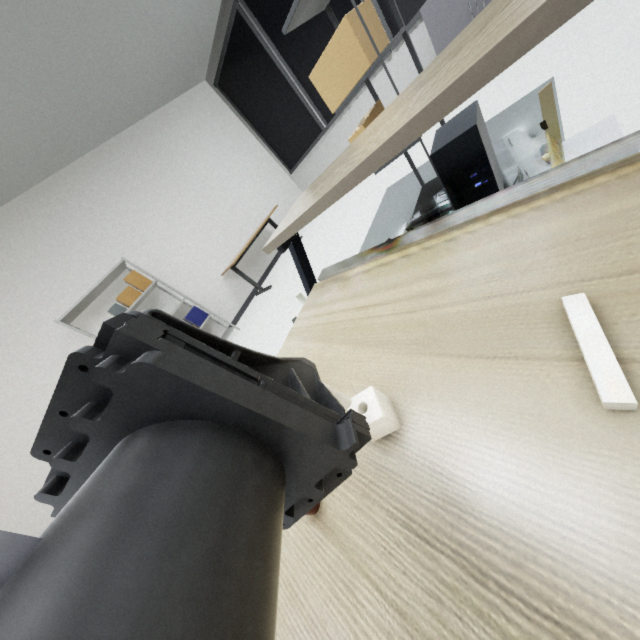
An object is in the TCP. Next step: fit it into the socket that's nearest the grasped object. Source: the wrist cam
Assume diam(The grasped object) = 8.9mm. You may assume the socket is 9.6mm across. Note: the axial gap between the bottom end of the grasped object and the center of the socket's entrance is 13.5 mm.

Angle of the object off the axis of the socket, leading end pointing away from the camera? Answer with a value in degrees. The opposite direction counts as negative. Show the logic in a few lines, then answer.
If it were straight, the object would be seen about 44° from end-on
It's seen about 58° from end-on
Its rear end leans 58 - 44 = 14° away from the camera, so its leading end points towards the camera
So: -14
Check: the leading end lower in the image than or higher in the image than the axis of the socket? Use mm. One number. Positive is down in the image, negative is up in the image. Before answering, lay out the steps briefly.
Leading end at (348, 403), socket at (362, 407)
Gap along the axis ≈ 13.5 mm
Pushed straight in, it lands at (358, 409)
Its miss has a component of 3.4 px down in the image
Scale that way ≈ 1.24 px/mm
Offset = 3.4 / 1.24 = 2.7 mm
So: 2.7
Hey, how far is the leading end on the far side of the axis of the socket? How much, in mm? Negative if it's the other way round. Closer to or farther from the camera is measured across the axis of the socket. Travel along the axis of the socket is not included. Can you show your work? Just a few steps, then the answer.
Leading end at (348, 403), socket at (362, 407)
Gap along the axis ≈ 13.5 mm
Pushed straight in, it lands at (358, 409)
Its miss has a component of 2.9 px away from the camera
Scale that way ≈ 0.96 px/mm
Offset = 2.9 / 0.96 = 3.0 mm
So: 3.0
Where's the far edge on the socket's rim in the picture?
(358, 405)
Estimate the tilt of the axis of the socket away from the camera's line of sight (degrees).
40°
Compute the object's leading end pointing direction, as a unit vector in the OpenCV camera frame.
[0.80, 0.54, 0.26]
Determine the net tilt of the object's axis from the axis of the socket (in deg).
14°
